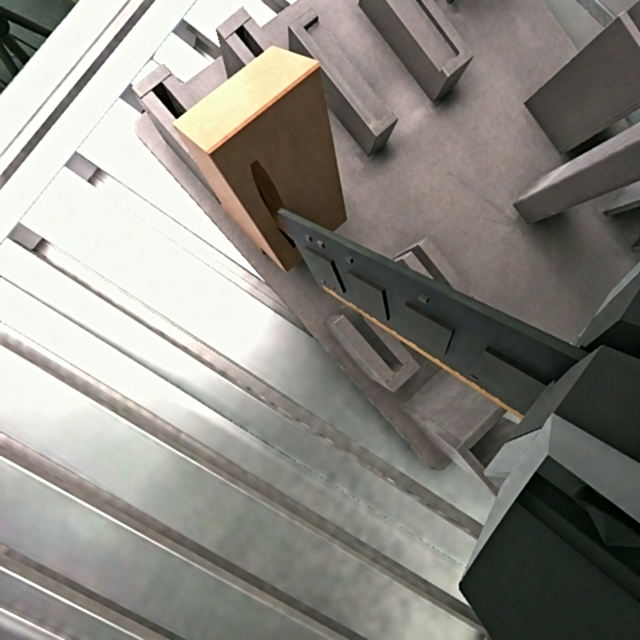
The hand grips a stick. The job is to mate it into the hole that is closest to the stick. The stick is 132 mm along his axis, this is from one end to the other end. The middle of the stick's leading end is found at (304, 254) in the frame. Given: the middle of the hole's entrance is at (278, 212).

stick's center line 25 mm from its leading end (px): (376, 296)
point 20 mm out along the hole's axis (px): (322, 248)
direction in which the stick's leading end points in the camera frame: [-0.68, -0.51, 0.52]
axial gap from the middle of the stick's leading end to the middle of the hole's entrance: 15 mm
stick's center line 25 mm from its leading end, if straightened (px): (368, 312)
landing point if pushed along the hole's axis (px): (273, 226)
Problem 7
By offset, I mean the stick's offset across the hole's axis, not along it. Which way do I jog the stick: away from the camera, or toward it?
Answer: toward
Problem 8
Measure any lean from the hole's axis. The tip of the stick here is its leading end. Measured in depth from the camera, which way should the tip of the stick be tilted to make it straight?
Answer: Toward the camera
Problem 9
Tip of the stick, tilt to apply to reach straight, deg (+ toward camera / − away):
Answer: 5°
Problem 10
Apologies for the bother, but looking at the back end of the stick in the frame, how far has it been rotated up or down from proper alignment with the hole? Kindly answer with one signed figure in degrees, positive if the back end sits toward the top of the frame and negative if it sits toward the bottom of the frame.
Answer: +9°
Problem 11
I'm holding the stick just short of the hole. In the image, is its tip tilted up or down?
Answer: Down
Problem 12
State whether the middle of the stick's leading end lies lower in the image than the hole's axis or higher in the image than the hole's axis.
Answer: lower
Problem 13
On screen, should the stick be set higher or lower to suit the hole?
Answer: higher
